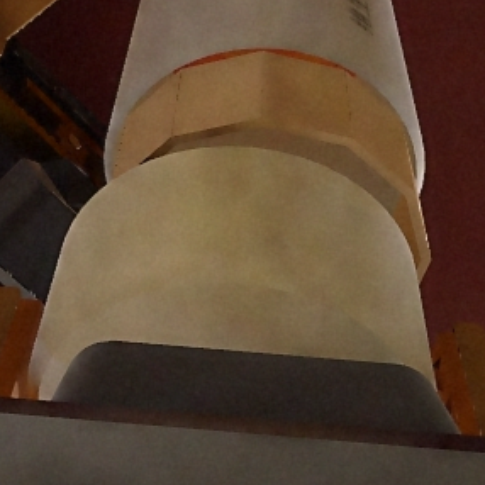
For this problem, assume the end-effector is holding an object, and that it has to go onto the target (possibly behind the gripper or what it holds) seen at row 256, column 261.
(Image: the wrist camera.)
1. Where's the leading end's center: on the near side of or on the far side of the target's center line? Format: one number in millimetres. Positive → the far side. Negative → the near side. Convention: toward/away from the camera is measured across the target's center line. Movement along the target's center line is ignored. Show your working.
Leading end at [235, 291], target at [261, 256]
Gap along the axis ≈ 2.5 mm
Pushed straight on, it lands at [236, 279]
Its miss has a component of 24.0 px to the far side
Scale that way ≈ 5.17 px/mm
Offset = 24.0 / 5.17 = 4.6 mm
Answer: 4.6

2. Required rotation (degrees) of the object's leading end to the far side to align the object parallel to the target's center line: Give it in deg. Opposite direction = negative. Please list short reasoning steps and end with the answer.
If it were straight, the object would be seen about 44° from end-on
It's seen about 44° from end-on
Its back end leans 44 - 44 = 0°
Answer: 0

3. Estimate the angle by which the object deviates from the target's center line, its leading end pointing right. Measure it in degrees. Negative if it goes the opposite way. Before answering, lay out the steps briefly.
Leading end at [235, 291]
10 mm back along its center line: [232, 344]
If it were straight, that would be at [233, 344]
The difference has a component of 0.5 px left
At about 7.42 px/mm, that's 0.5 / 7.42 = 0.1 mm
Its back end leans asin(0.1 / 10) = 1° that way, so its leading end points right
Answer: 1
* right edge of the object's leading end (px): [416, 299]
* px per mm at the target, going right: 7.0
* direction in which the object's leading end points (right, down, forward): [0.06, -0.50, 0.86]
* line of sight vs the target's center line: 42 deg
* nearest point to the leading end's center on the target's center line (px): [261, 268]
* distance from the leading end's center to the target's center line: 5.8 mm
